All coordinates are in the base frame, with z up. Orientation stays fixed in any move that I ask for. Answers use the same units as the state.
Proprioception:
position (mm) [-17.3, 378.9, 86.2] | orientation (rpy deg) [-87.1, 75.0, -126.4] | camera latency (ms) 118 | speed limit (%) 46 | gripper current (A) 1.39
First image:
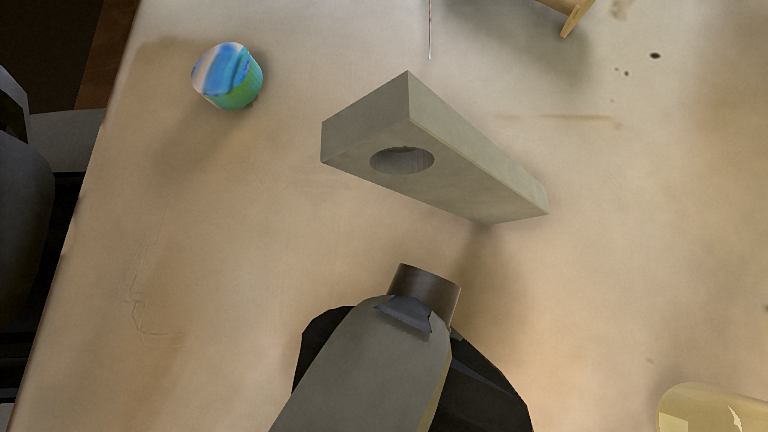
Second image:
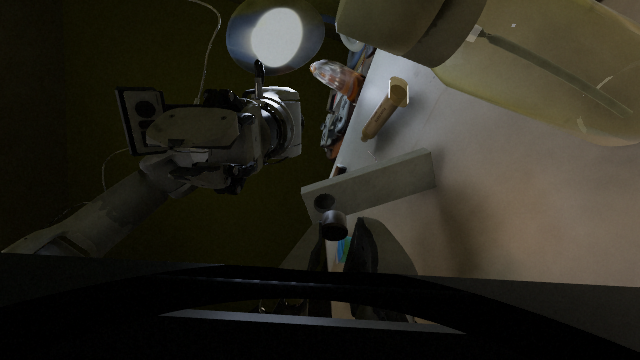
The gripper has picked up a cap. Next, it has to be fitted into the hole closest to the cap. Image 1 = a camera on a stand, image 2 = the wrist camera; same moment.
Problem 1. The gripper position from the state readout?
[-17.3, 378.9, 86.2]

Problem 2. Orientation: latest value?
[-87.1, 75.0, -126.4]
